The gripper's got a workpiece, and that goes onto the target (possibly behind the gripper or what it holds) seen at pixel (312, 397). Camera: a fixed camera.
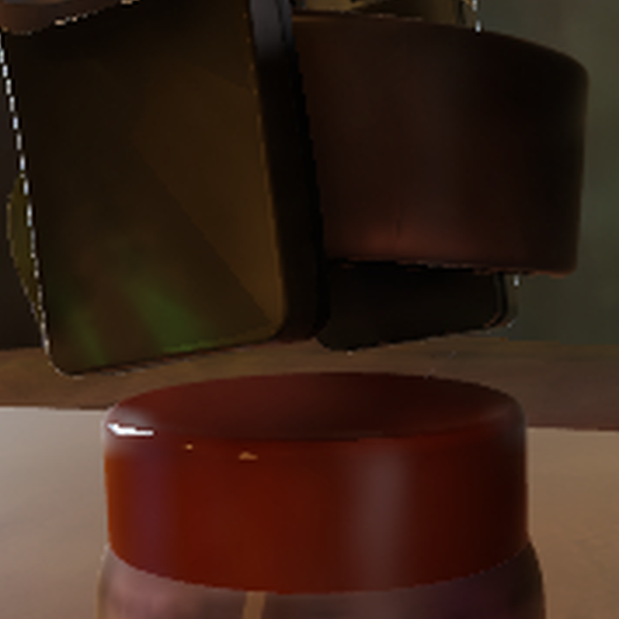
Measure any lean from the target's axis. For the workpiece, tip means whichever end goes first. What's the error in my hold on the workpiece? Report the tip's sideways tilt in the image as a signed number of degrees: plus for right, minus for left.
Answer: -4°
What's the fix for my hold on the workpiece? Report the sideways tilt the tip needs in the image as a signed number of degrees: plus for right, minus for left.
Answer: 4°
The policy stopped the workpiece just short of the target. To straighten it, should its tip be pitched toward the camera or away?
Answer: Its tip should be pitched away from the camera.
